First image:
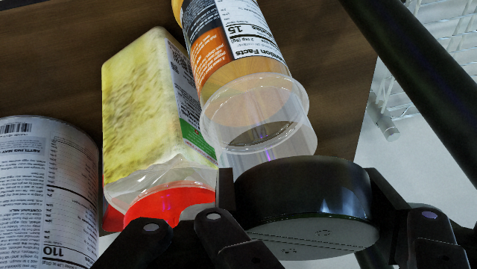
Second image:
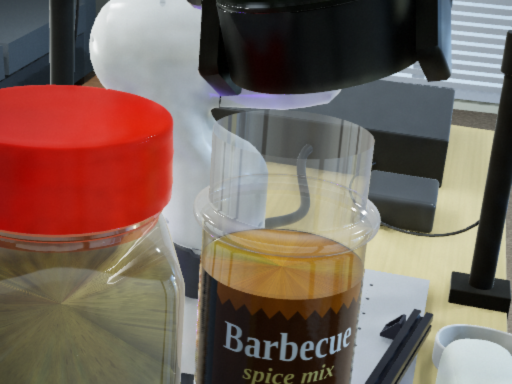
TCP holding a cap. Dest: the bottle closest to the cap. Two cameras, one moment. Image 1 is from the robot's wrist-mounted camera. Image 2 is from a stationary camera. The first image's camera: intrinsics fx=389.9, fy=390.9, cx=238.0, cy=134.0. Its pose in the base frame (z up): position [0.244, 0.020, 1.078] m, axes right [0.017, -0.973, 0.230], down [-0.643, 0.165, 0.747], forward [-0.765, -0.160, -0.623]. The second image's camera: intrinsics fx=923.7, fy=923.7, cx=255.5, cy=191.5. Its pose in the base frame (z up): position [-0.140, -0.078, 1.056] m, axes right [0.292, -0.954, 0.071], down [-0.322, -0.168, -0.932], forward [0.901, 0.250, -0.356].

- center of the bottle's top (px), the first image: (257, 122)
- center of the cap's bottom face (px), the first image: (299, 187)
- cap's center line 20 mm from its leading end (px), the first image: (304, 235)
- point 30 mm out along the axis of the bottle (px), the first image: (275, 172)
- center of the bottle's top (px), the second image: (288, 201)
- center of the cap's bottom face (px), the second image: (327, 59)
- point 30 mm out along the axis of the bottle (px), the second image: (297, 101)
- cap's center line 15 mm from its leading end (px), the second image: (319, 6)
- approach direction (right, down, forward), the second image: [-0.07, 0.93, 0.36]
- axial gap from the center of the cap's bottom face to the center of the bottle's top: 42.0 mm
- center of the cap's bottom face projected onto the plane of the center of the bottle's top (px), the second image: (313, 200)
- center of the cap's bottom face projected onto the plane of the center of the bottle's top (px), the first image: (270, 113)
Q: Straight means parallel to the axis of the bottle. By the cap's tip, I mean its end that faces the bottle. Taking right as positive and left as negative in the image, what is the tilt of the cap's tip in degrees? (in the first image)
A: 14.2°
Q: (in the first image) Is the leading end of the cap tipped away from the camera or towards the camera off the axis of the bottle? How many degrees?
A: towards, 3.9°
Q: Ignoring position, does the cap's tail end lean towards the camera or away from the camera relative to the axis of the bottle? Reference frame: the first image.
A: away
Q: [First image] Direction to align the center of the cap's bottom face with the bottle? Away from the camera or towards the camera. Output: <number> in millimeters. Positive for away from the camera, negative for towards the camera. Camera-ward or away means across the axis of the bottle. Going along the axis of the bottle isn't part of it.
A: 2.2
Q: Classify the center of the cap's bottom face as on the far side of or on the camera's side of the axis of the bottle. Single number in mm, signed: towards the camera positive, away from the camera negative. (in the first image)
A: 2.2
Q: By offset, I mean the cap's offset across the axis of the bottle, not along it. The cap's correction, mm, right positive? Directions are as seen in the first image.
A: -7.5 mm
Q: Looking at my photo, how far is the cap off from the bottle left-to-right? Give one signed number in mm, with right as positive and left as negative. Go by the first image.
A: +7.5 mm
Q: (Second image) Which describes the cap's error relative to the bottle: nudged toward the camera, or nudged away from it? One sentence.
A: It's nudged away from the camera.
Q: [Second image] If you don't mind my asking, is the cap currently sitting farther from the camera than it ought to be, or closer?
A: farther
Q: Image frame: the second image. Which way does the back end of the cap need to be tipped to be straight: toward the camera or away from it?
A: The back end needs to be tipped away from the camera.
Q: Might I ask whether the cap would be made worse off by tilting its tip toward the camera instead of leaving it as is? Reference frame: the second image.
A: No
